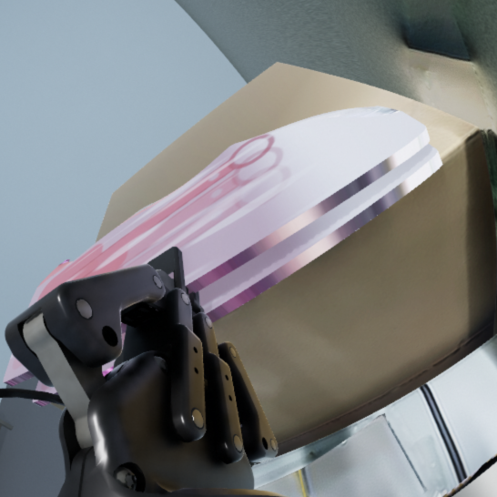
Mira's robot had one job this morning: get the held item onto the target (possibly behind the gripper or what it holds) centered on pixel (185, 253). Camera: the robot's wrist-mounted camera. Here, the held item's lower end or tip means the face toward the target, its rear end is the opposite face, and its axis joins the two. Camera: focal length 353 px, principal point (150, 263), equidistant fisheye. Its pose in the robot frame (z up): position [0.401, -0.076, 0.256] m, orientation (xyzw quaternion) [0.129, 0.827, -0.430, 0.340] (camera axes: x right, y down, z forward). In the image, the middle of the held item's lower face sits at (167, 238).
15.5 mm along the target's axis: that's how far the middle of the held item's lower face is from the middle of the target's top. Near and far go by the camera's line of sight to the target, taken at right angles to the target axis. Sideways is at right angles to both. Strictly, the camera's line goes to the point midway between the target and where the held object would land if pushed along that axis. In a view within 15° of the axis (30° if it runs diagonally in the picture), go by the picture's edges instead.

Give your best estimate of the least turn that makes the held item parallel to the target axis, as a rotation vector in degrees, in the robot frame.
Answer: [3, 3, 0]
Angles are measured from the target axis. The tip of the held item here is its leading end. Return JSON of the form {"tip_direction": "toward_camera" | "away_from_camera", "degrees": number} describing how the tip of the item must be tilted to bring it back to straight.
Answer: {"tip_direction": "toward_camera", "degrees": 4}
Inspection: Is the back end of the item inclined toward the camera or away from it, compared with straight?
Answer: The back end is inclined 4° toward the camera.
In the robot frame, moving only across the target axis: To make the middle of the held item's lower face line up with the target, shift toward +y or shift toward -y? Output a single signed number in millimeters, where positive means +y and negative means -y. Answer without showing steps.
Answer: -1
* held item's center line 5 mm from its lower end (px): (162, 233)
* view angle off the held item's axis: 63 degrees
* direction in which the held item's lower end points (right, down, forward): [0.64, 0.62, 0.46]
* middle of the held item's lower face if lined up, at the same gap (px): (168, 237)
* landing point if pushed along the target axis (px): (184, 254)
